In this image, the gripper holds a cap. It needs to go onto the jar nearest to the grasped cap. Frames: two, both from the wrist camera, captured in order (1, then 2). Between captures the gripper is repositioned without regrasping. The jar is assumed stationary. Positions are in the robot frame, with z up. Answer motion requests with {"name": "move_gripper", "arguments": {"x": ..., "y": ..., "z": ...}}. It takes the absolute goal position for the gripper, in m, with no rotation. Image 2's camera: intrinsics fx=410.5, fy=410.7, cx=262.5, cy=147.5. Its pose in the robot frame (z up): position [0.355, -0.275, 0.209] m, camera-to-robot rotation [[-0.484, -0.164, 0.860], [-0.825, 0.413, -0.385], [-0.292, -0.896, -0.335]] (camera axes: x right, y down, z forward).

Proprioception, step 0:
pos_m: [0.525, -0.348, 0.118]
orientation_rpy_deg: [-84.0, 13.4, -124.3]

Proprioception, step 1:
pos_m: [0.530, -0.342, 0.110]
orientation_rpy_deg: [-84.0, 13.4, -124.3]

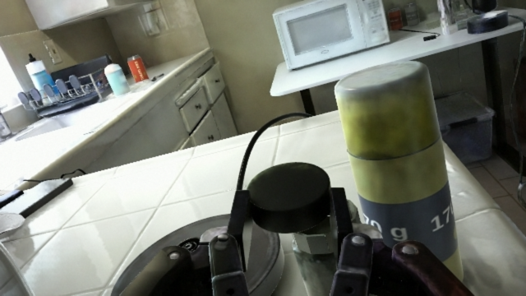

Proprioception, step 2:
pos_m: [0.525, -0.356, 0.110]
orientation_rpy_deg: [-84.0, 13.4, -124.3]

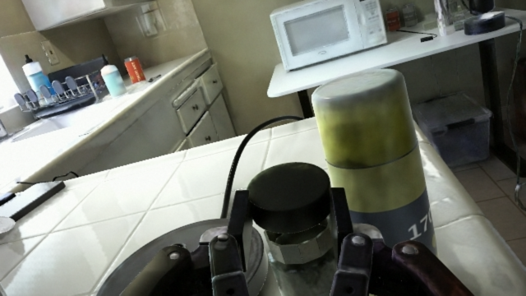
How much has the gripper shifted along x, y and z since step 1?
[-0.005, -0.014, 0.000]

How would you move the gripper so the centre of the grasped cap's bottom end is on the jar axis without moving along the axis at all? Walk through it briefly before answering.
Now at [0.525, -0.356, 0.110]
Move by [0.002, -0.001, 0.000]
x: 0.525 + 0.002 = 0.527
y: -0.356 - 0.001 = -0.357
z: 0.110 + 0.000 = 0.110
=> {"name": "move_gripper", "arguments": {"x": 0.527, "y": -0.357, "z": 0.110}}

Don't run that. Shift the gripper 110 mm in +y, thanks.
{"name": "move_gripper", "arguments": {"x": 0.525, "y": -0.246, "z": 0.110}}
